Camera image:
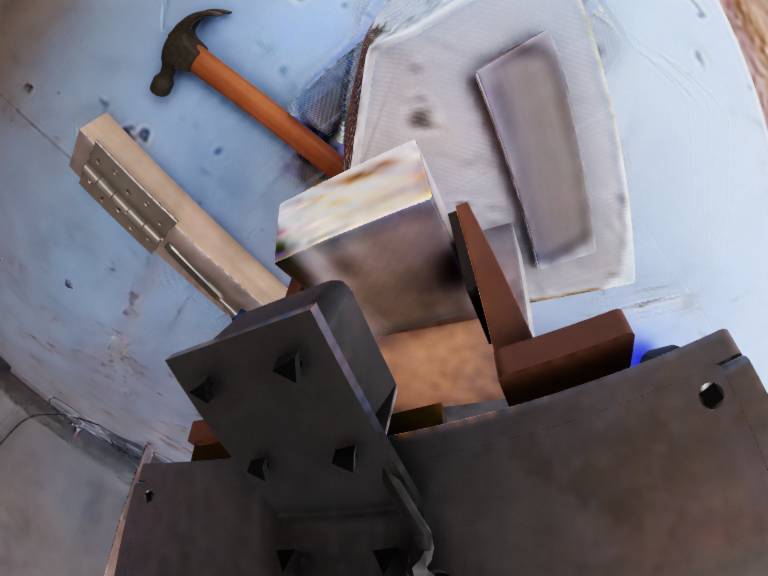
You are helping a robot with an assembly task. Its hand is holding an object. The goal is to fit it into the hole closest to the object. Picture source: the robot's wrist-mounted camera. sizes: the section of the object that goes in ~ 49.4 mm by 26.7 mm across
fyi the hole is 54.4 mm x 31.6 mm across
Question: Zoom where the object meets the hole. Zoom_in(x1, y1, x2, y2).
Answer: zoom_in(300, 100, 610, 410)
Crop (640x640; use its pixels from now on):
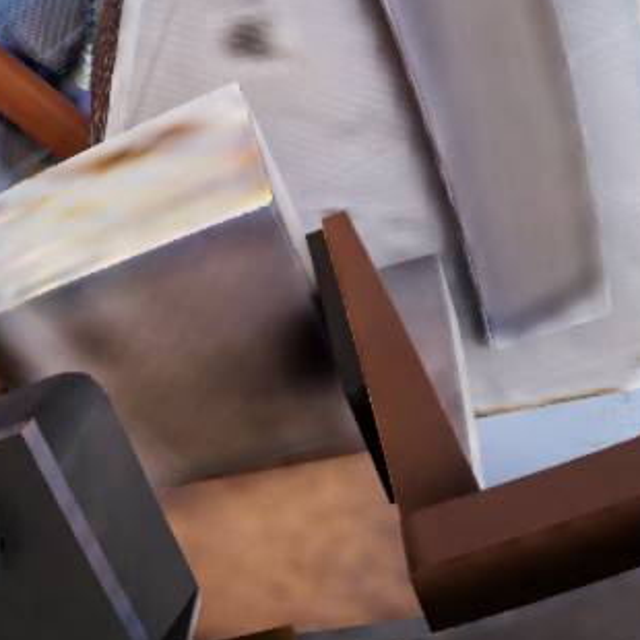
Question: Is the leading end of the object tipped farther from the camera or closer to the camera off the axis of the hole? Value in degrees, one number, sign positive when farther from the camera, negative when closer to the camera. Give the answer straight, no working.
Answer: +18
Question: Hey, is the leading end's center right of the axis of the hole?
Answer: No
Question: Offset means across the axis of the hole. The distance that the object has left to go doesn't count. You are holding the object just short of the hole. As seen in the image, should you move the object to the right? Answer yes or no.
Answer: Yes
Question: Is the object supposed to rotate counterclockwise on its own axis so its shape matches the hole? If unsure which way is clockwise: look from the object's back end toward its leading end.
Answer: No
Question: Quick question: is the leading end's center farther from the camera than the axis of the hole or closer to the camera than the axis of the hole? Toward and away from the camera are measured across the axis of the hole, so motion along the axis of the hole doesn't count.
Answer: Closer
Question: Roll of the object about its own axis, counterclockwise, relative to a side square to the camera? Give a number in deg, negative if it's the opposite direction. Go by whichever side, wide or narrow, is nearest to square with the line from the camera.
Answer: -22
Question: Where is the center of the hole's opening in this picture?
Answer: (261, 418)
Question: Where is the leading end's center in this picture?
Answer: (244, 414)
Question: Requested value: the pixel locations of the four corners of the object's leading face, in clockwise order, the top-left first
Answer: (132, 397), (342, 325), (373, 433), (144, 503)
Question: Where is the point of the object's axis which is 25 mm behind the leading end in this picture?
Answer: (199, 352)
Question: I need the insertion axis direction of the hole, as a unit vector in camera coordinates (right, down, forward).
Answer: [0.44, 0.70, 0.57]
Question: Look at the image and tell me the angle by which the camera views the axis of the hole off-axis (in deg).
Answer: 50
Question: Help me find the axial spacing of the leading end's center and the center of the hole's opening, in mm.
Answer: 5
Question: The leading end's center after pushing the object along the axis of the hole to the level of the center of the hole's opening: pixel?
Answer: (252, 429)
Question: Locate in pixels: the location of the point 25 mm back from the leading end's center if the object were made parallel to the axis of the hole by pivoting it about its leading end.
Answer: (193, 323)
